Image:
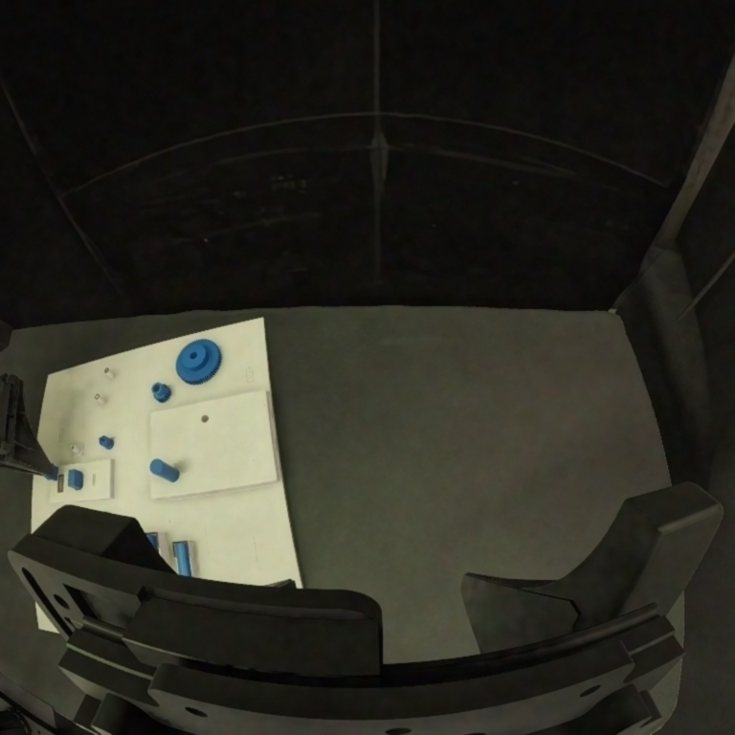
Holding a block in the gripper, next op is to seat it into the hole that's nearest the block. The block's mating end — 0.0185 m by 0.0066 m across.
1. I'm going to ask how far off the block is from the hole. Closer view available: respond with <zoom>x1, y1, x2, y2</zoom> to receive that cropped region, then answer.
<zoom>10, 430, 110, 530</zoom>
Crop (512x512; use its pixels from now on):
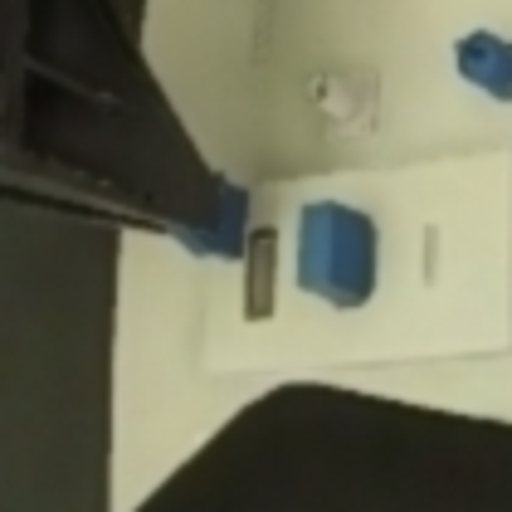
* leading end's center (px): x=239, y=226
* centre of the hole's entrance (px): x=260, y=273
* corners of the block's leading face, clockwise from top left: x=236, y=193, x=249, y=191, x=242, y=260, x=229, y=262
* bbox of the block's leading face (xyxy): [229, 191, 249, 262]
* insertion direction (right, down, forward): [0.02, 0.49, 0.87]
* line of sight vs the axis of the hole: 48°
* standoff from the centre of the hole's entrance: 9.5 mm
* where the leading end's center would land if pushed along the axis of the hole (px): x=263, y=237

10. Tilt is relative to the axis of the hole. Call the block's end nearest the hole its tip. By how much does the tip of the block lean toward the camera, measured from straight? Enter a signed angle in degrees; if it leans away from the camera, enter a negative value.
9°

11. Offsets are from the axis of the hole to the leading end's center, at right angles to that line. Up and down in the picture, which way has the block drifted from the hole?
Up
